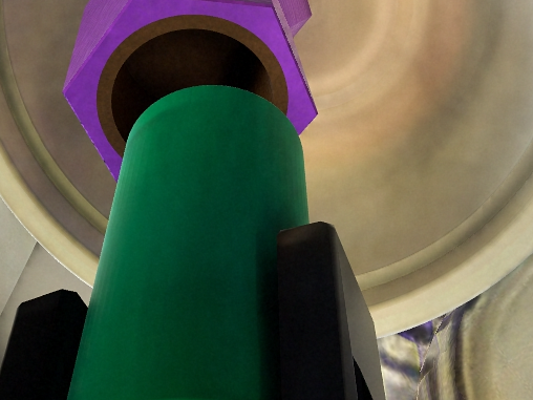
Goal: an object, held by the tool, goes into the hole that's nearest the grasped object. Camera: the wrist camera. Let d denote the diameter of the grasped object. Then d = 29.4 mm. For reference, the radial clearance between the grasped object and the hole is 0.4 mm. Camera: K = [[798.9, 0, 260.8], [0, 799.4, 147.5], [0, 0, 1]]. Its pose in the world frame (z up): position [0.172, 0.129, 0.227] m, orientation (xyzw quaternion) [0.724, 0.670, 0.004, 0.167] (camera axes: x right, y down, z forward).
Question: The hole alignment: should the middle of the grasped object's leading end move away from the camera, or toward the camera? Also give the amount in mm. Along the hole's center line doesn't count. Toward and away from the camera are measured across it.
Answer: 0.3 mm toward
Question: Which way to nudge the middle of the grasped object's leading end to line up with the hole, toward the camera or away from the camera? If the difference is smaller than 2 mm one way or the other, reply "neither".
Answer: neither
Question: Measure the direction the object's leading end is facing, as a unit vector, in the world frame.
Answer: [-0.37, -0.17, -0.91]
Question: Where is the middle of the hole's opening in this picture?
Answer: (193, 104)
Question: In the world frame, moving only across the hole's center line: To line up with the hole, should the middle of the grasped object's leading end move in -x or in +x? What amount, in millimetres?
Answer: 0.4 mm -x
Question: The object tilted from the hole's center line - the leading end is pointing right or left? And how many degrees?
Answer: 5° right
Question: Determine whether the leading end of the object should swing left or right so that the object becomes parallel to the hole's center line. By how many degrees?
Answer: 5° left
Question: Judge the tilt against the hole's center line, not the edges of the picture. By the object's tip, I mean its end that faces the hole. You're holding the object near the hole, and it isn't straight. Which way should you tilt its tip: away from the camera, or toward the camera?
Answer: away
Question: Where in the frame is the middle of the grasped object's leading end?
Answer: (214, 160)
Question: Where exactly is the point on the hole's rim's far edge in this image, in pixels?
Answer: (198, 173)
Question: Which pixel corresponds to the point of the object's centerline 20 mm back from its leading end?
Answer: (209, 241)
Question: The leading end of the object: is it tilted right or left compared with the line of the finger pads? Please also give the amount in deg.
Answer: 0°
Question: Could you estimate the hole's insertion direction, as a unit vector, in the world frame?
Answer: [-0.30, -0.27, -0.91]
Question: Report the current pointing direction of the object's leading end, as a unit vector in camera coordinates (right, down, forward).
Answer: [-0.01, -0.57, 0.82]
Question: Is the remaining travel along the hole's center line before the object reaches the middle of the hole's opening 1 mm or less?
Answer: No
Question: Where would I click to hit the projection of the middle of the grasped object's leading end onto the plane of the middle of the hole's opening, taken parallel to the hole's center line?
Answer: (210, 105)
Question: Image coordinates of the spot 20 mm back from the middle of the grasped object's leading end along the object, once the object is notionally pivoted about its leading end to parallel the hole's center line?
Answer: (221, 231)
